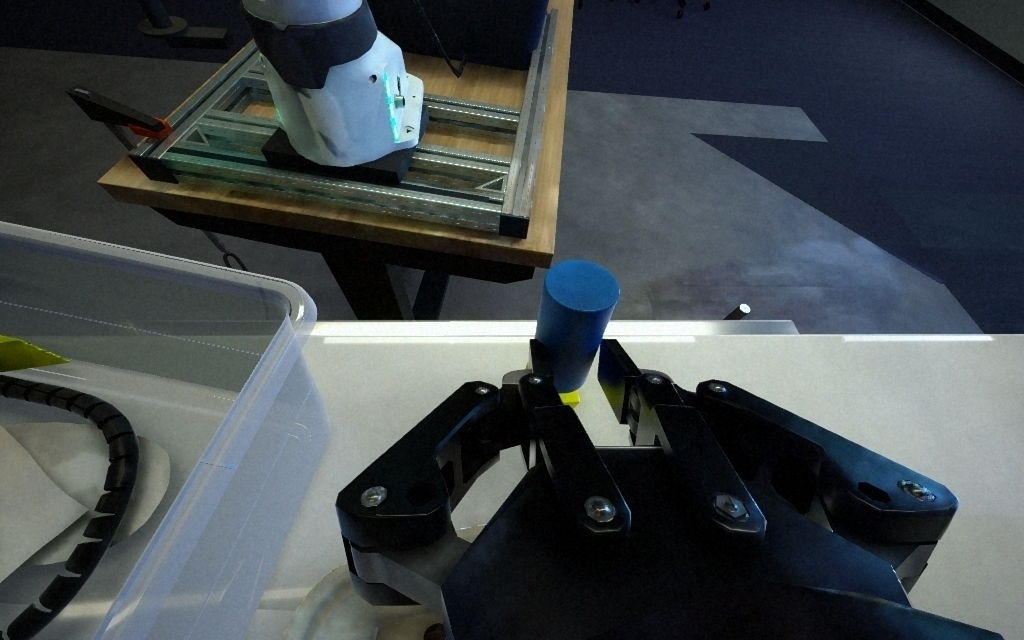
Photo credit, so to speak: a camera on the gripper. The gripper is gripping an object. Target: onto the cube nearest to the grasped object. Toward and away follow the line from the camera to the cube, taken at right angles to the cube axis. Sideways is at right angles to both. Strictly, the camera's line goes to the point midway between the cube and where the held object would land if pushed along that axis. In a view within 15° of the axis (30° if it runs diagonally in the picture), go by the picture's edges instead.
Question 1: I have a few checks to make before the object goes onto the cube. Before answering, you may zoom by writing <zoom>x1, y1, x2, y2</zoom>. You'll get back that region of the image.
<zoom>420, 240, 660, 480</zoom>
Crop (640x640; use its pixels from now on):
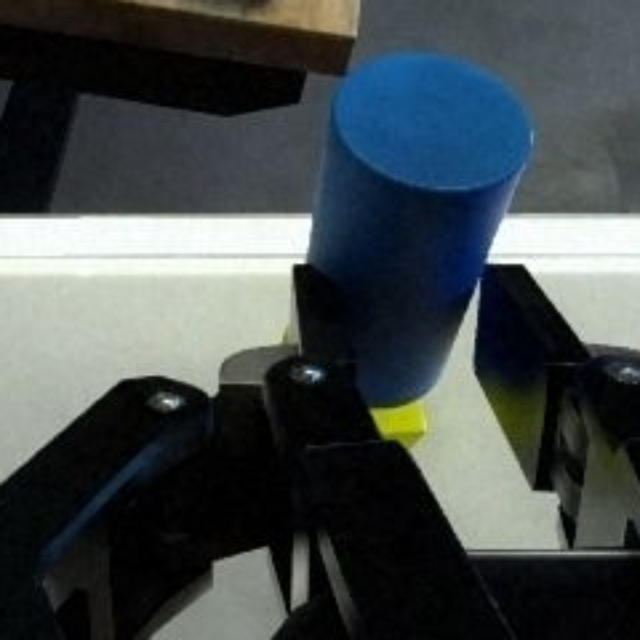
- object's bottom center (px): (369, 342)
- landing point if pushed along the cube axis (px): (342, 393)
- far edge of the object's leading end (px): (399, 289)
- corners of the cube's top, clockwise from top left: (285, 322), (403, 314), (429, 432), (302, 443)
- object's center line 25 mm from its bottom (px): (392, 264)
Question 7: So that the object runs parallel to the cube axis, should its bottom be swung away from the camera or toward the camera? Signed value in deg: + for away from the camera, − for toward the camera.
7.9
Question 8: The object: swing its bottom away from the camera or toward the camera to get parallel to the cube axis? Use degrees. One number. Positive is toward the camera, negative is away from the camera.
-7.9
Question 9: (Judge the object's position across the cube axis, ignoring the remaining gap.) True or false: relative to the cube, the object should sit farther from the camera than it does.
True
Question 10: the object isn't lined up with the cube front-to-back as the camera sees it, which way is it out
forward, toward the camera
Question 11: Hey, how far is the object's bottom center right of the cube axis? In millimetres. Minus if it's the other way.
-1
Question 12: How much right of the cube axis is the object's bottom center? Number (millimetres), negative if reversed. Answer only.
-1
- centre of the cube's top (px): (355, 376)
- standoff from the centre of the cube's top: 29 mm
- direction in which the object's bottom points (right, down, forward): [-0.07, 0.65, 0.76]
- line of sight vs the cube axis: 24.2°
